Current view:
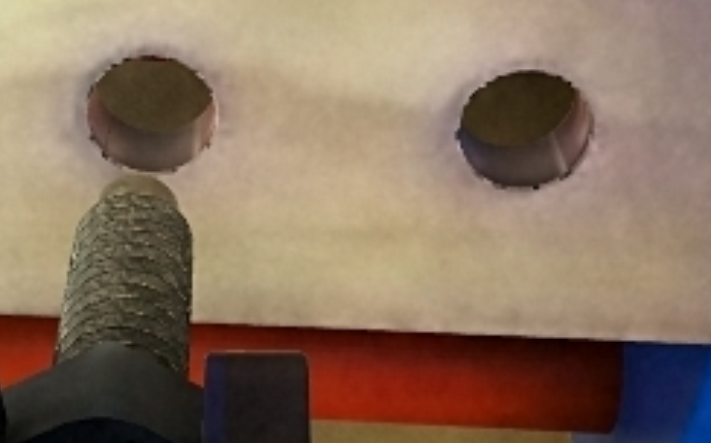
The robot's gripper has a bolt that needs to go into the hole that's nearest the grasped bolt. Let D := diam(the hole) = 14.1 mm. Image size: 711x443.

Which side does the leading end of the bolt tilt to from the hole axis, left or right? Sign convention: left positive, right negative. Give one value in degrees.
1

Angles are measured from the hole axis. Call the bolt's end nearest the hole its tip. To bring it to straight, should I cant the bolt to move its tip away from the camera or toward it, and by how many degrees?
Tip toward the camera, 2°

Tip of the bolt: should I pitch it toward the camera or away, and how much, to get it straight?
Toward, 2°
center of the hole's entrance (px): [151, 116]
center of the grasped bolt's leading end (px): [137, 209]
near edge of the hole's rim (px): [158, 57]
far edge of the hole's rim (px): [144, 173]
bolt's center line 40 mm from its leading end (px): [114, 440]
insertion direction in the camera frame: [0.06, -0.41, 0.91]
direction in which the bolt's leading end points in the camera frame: [0.05, -0.37, 0.93]
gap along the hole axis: 22.1 mm
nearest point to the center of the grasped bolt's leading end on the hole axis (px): [139, 213]
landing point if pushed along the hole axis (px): [149, 112]
